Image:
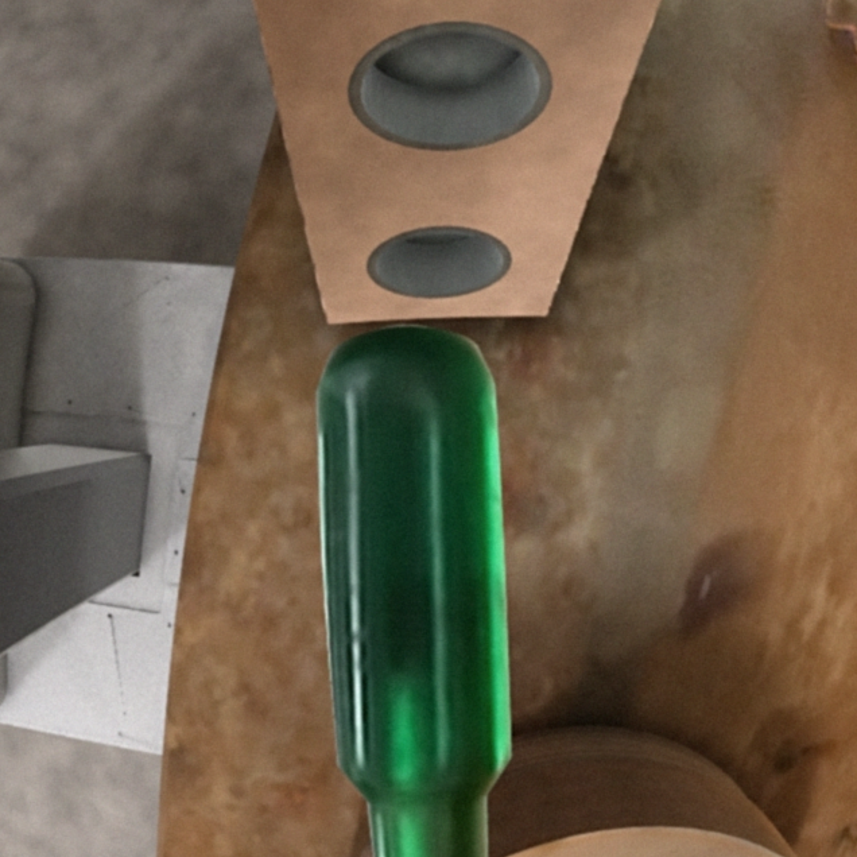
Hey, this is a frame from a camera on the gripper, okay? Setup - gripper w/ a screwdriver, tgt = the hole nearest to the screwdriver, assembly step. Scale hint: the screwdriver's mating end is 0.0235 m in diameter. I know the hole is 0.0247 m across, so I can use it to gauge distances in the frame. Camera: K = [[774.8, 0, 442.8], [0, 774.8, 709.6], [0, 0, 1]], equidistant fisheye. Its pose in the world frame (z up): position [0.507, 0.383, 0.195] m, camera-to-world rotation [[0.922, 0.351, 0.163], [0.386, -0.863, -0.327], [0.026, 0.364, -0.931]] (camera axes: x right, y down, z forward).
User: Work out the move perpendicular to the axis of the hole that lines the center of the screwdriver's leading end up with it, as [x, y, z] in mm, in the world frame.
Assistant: [5.9, 7.1, 10.4]

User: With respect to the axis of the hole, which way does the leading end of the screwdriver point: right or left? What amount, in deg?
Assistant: Right, 1 degree

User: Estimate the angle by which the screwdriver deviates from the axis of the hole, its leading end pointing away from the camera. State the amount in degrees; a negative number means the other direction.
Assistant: -5

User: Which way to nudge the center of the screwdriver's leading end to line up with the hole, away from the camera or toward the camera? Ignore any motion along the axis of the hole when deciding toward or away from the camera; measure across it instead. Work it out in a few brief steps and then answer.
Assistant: Leading end at (403, 334), hole at (450, 91)
Gap along the axis ≈ 35.2 mm
Pushed straight in, it lands at (393, 141)
Its miss has a component of 46.1 px away from the camera
Scale that way ≈ 4.24 px/mm
Offset = 46.1 / 4.24 = 10.9 mm
Answer: Toward

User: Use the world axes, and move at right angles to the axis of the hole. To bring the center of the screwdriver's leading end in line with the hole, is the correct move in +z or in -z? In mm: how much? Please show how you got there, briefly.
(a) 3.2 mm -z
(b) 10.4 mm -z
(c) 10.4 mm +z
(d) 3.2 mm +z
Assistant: Move right ≈ 8.6 mm, along [0.90, 0.44, 0.02]
Move away from the camera ≈ -10.9 mm, along [0.17, -0.30, -0.94]
z: 8.6 × 0.02 + -10.9 × -0.94 = 10.4 mm
Answer: c

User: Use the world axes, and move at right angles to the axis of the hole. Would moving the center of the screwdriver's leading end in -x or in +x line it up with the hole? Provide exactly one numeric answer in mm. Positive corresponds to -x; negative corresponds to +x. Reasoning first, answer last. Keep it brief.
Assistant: Move right ≈ 8.6 mm, along [0.90, 0.44, 0.02]
Move away from the camera ≈ -10.9 mm, along [0.17, -0.30, -0.94]
x: 8.6 × 0.9 + -10.9 × 0.17 = 5.9 mm
Answer: -5.9

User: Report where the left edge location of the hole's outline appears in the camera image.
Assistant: (361, 98)

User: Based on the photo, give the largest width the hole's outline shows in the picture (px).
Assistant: 179 px

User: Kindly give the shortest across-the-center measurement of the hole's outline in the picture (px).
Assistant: 112 px

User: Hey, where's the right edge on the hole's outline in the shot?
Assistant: (539, 89)

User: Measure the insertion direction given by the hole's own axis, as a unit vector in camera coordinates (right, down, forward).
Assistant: [-0.06, -1.00, -0.02]

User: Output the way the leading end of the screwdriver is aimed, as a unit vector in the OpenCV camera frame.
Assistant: [-0.05, -0.99, -0.12]

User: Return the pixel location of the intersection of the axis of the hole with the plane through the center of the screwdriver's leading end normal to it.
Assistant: (468, 292)
